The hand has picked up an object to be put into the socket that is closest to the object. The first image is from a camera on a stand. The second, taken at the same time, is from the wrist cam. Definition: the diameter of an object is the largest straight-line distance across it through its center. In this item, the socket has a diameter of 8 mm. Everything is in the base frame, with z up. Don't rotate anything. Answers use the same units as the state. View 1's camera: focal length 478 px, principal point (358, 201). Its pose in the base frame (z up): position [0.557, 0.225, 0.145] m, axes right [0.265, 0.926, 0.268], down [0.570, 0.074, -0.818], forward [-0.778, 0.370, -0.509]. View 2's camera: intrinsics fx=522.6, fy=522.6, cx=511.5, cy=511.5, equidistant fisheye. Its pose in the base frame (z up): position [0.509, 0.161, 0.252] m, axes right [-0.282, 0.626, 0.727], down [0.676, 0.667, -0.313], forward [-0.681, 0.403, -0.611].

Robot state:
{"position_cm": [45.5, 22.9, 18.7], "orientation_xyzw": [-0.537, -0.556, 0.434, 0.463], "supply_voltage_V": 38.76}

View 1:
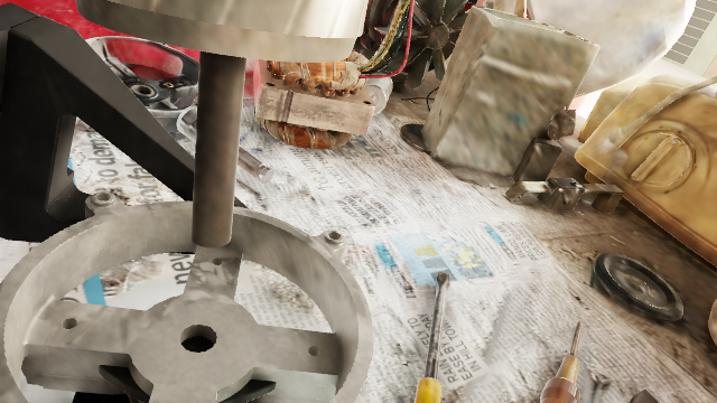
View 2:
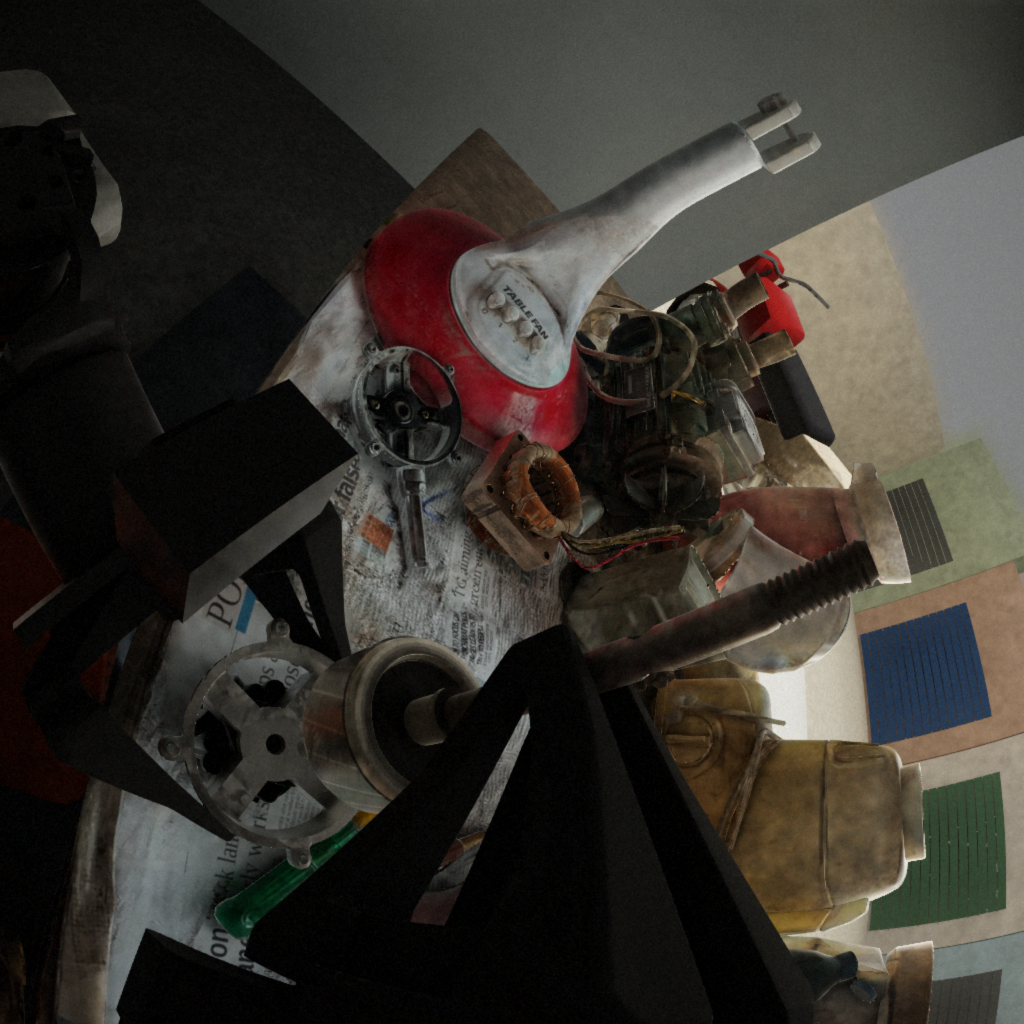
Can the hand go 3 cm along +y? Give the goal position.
[45.5, 25.9, 18.7]
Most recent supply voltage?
38.76 V
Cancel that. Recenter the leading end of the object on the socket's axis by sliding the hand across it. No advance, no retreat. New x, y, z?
[45.5, 22.9, 18.7]
